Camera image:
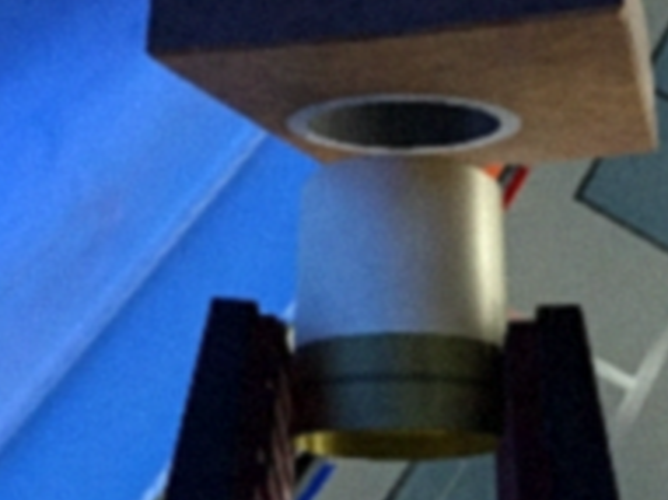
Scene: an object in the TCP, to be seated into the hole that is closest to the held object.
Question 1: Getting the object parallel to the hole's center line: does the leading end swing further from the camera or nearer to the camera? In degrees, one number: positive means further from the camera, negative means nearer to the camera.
-12.2

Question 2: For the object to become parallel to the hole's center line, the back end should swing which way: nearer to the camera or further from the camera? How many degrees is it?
Further, 12.2°

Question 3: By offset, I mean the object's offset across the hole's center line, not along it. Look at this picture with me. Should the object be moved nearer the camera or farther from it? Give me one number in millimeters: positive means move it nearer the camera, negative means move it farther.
-6 mm

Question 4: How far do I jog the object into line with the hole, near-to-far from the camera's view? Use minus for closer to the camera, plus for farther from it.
+6 mm

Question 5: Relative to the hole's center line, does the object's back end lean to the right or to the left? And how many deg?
Left, 0.4°

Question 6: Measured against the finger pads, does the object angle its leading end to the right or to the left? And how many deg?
Left, 0.9°
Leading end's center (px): (401, 192)
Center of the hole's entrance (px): (404, 127)
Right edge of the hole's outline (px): (501, 126)
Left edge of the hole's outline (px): (307, 126)
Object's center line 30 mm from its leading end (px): (400, 446)
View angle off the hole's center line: 75.5°
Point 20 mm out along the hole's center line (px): (404, 286)
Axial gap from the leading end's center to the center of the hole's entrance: 10 mm
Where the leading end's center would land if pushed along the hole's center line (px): (400, 115)
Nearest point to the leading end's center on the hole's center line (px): (404, 201)
